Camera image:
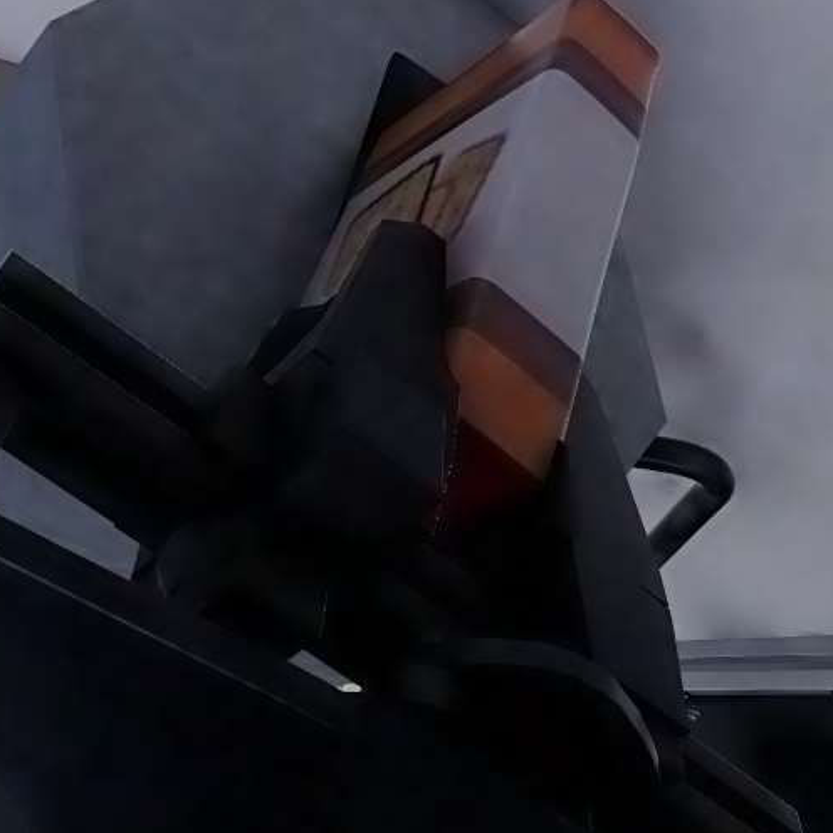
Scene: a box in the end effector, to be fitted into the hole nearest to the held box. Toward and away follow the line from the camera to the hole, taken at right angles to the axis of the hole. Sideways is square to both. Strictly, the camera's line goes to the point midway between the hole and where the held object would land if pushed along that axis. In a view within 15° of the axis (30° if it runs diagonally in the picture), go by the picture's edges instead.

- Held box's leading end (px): (343, 325)
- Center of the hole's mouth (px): (393, 241)
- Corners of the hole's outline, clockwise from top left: (391, 44), (484, 110), (396, 488), (271, 418)
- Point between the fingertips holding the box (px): (432, 346)
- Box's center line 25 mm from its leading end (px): (445, 268)
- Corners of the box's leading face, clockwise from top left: (378, 133), (449, 191), (298, 573), (199, 506)
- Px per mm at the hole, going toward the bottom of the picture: 6.0
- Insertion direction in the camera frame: [-0.55, 0.41, 0.72]
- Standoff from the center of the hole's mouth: 0.06 cm
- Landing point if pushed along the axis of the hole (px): (341, 326)
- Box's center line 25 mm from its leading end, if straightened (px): (445, 266)
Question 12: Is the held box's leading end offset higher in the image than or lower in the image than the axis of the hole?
Lower
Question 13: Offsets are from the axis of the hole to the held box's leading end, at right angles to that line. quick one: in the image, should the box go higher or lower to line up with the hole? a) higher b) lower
a
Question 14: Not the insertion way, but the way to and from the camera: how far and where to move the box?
19.3 mm farther from the camera
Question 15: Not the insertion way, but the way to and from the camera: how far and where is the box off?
19.3 mm too close to the camera
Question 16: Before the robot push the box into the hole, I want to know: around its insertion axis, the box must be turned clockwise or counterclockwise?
Counterclockwise
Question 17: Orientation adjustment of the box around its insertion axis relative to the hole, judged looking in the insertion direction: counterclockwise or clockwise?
counterclockwise
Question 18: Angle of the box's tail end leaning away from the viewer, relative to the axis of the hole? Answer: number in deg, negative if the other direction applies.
0
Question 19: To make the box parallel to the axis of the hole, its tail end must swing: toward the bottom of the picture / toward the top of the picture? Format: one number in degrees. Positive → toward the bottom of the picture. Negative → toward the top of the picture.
0
